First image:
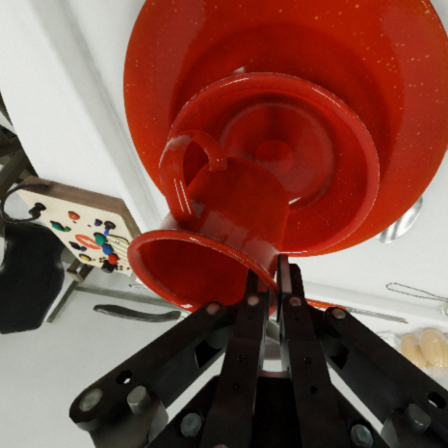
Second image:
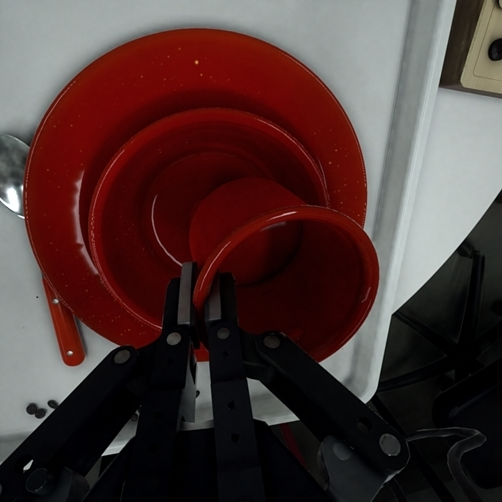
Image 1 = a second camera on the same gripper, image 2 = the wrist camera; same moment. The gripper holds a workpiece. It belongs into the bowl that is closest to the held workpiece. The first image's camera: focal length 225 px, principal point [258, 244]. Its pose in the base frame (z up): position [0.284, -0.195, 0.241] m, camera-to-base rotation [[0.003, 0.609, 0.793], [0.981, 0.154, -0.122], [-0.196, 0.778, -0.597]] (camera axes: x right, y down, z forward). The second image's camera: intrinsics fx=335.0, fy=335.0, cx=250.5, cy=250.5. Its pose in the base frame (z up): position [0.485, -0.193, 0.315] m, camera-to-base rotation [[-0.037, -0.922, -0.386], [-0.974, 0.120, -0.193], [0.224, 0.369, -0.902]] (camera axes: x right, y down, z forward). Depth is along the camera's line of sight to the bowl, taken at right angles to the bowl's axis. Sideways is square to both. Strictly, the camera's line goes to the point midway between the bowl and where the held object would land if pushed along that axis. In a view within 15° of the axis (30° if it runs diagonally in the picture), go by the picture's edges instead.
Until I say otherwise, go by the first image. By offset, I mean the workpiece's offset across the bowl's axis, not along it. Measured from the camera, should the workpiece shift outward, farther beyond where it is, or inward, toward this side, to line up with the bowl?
Inward
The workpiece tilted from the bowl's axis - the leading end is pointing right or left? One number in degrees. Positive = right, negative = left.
+3
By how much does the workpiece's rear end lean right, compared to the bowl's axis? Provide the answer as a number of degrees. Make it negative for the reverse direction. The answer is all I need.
-3
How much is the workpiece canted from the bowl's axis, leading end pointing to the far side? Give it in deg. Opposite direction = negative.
+3
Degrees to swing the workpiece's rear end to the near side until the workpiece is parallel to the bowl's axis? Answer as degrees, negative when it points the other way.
-3
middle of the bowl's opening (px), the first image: [265, 197]
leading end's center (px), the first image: [241, 201]
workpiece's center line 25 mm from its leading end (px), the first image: [232, 222]
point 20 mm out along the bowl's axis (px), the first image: [260, 214]
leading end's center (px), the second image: [248, 234]
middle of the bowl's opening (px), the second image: [219, 239]
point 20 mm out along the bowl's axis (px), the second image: [224, 249]
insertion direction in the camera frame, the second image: [-0.22, -0.37, 0.90]
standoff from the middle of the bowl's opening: 5.9 mm
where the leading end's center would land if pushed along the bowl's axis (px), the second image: [246, 232]
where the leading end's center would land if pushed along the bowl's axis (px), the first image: [243, 197]
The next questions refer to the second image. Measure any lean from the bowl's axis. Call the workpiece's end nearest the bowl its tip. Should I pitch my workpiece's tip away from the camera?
Yes.
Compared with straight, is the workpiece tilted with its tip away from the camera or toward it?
It's tilted with its tip toward the camera.
